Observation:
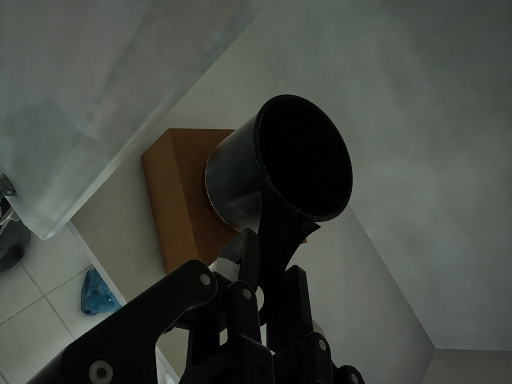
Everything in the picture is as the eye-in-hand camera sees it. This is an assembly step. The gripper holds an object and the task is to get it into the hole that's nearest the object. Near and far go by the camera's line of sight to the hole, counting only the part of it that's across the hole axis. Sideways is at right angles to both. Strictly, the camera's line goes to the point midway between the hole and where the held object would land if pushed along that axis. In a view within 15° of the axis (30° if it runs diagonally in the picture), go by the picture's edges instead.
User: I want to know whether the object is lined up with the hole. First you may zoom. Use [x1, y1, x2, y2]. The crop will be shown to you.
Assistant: [140, 110, 350, 320]
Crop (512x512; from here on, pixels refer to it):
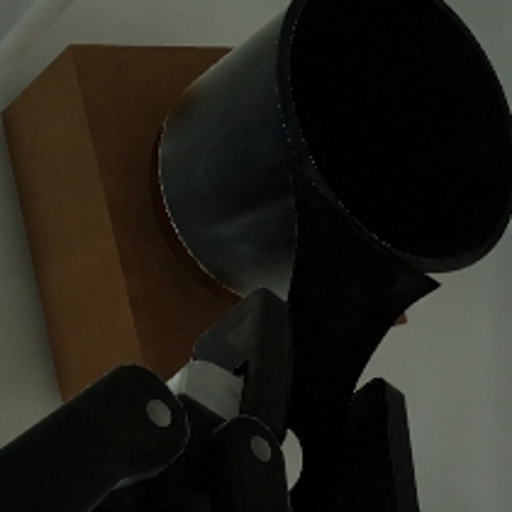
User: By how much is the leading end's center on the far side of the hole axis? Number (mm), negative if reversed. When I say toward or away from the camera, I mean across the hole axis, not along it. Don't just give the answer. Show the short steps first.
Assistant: Leading end at (262, 186), hole at (251, 195)
Gap along the axis ≈ 25.4 mm
Pushed straight in, it lands at (215, 210)
Its miss has a component of 39.3 px towards the camera
Scale that way ≈ 2.5 px/mm
Offset = 39.3 / 2.5 = 15.7 mm
Answer: -15.7
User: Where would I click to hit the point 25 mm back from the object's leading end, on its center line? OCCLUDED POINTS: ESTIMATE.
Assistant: (317, 158)
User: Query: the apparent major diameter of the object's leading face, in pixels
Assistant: 242
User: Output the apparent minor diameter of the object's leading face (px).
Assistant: 184
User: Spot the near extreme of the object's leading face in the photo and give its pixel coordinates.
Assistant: (173, 232)
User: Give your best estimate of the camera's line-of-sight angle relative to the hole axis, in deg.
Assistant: 40
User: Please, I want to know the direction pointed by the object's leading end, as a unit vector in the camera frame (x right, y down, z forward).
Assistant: [-0.59, 0.28, 0.75]
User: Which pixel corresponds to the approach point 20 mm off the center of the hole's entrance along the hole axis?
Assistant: (289, 176)
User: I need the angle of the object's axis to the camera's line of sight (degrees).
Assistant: 40
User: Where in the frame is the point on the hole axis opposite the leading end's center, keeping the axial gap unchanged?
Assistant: (300, 171)
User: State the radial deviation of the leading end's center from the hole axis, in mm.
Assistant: 15.7
